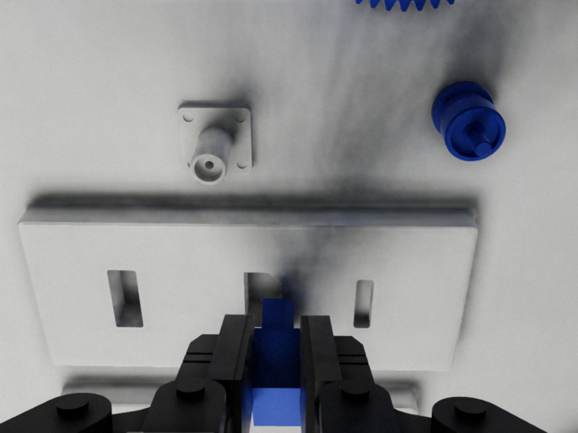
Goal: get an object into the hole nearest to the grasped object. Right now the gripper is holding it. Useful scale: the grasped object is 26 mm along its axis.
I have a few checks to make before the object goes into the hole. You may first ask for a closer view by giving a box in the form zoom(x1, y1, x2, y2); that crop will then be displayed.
zoom(140, 180, 380, 420)
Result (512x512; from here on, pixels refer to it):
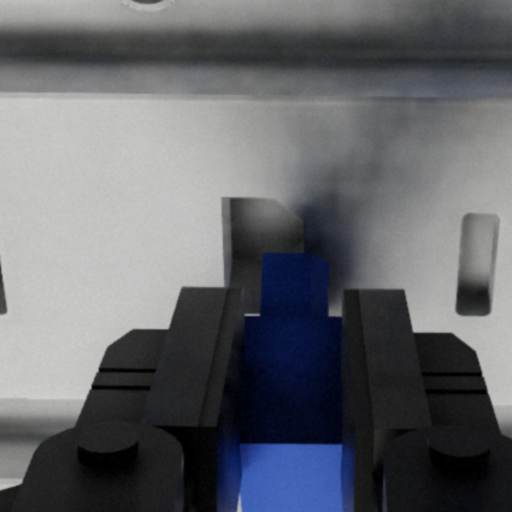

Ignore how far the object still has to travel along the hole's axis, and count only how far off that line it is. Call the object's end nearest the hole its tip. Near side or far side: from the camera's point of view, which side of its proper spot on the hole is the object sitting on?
Far side

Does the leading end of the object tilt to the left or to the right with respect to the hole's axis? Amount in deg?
1° left

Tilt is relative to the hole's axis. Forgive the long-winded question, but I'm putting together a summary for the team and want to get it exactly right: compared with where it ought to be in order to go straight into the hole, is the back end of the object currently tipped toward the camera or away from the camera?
Away

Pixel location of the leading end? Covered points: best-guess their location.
[296, 289]

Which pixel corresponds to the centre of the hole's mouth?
[263, 257]

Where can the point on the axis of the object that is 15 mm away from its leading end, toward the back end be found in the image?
[294, 397]

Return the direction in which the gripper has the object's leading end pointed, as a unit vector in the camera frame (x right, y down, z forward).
[0.01, -0.75, 0.66]

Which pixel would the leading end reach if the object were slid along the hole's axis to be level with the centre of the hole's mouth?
[297, 275]
